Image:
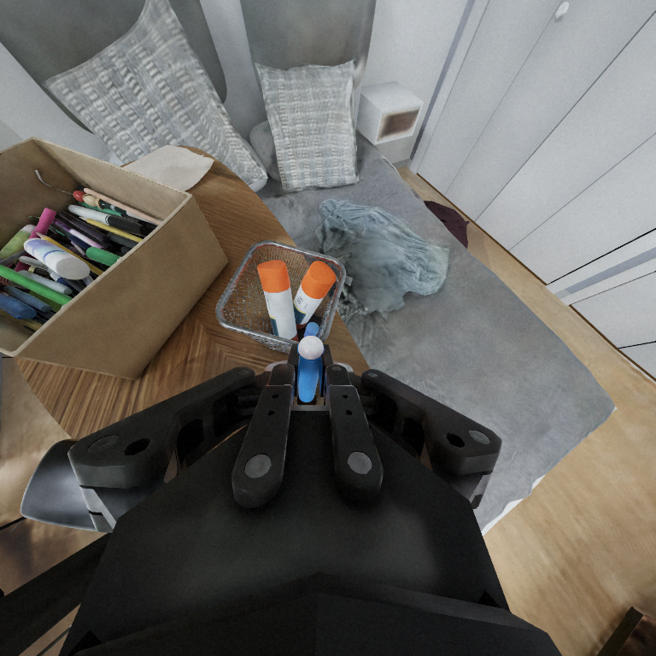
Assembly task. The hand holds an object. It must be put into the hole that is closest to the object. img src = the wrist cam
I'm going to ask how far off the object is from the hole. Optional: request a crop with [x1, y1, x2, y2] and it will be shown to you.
[230, 350, 330, 450]
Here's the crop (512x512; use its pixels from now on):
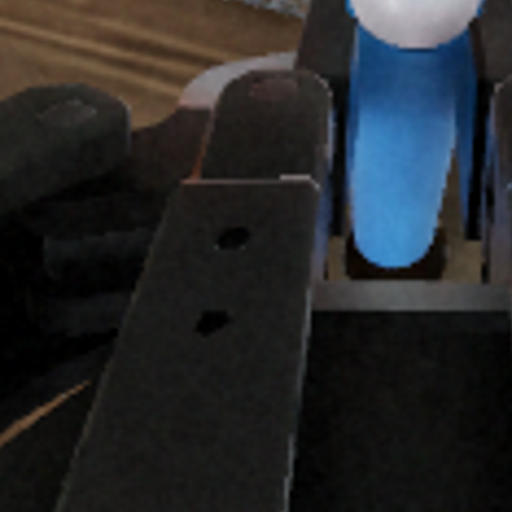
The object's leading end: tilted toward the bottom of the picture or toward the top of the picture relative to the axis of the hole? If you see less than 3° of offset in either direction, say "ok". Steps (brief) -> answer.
Leading end at (394, 226)
50 mm back along its center line: (402, 132)
If it were straight, that would be at (388, 203)
The difference has a component of 72.5 px toward the top of the picture
At about 6.16 px/mm, that's 72.5 / 6.16 = 11.8 mm
Its top leans asin(11.8 / 50) = 14° that way, so its leading end points toward the bottom of the picture
Answer: down
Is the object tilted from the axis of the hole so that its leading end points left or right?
left
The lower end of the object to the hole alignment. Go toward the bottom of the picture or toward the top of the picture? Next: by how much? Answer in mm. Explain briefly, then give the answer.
Leading end at (394, 226), hole at (393, 250)
Gap along the axis ≈ 2.3 mm
Pushed straight in, it lands at (394, 227)
Its miss has a component of 23.3 px toward the top of the picture
Scale that way ≈ 4.99 px/mm
Offset = 23.3 / 4.99 = 4.7 mm
Answer: down, 4.7 mm
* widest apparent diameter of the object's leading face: 83 px
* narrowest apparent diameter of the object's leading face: 80 px
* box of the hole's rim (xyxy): [339, 193, 447, 309]
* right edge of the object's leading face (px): (435, 226)
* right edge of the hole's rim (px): (447, 250)
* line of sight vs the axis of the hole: 3°
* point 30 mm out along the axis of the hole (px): (390, 241)
